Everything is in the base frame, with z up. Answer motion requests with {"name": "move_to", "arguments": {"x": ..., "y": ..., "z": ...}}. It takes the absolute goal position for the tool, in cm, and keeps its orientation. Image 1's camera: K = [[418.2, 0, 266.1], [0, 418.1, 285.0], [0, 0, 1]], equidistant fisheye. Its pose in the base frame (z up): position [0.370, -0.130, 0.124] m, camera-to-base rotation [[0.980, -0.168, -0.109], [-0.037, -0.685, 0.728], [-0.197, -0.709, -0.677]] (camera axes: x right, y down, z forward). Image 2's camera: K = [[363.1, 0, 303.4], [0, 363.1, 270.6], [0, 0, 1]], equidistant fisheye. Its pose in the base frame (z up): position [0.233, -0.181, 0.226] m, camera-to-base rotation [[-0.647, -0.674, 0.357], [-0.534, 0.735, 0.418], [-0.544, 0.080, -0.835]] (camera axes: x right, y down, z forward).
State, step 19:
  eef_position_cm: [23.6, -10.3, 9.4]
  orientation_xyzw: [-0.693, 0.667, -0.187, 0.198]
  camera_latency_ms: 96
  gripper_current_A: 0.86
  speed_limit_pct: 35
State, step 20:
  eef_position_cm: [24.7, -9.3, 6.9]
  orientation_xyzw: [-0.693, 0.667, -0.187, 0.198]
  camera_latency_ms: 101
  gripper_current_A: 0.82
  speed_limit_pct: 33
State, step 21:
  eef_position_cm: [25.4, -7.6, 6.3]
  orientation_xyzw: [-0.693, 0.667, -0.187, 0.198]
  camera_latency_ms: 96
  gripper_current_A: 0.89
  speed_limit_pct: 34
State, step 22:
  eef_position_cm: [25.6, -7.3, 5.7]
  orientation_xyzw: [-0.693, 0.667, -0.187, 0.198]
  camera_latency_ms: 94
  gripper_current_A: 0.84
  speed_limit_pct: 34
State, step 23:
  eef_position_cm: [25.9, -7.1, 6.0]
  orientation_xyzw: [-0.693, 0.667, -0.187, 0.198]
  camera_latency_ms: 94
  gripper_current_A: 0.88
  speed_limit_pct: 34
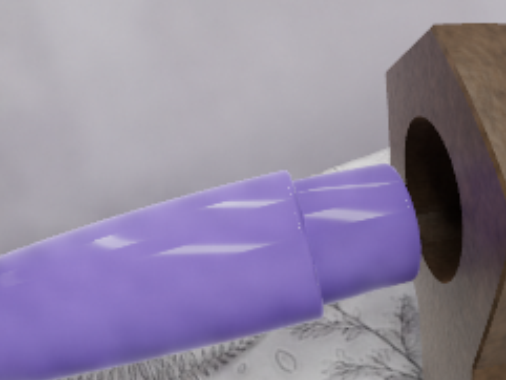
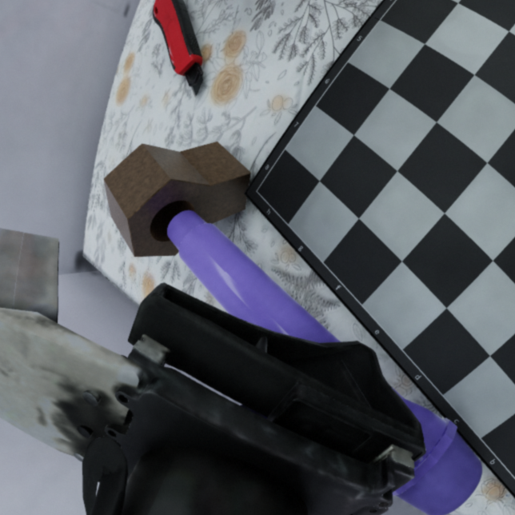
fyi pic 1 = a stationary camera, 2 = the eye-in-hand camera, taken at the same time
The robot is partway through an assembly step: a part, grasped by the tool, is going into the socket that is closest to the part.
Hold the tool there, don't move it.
{"name": "move_to", "arguments": {"x": 25.9, "y": -7.1, "z": 6.0}}
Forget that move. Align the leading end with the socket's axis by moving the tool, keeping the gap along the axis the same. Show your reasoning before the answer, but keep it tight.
Now at [25.9, -7.1, 6.0]
Move by [0.0, 0.3, 0.2]
x: 25.9 + 0.0 = 25.9
y: -7.1 + 0.3 = -6.8
z: 6.0 + 0.2 = 6.2
Answer: {"name": "move_to", "arguments": {"x": 25.9, "y": -6.8, "z": 6.2}}
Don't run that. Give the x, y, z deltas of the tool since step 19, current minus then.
[2.3, 3.2, -3.4]
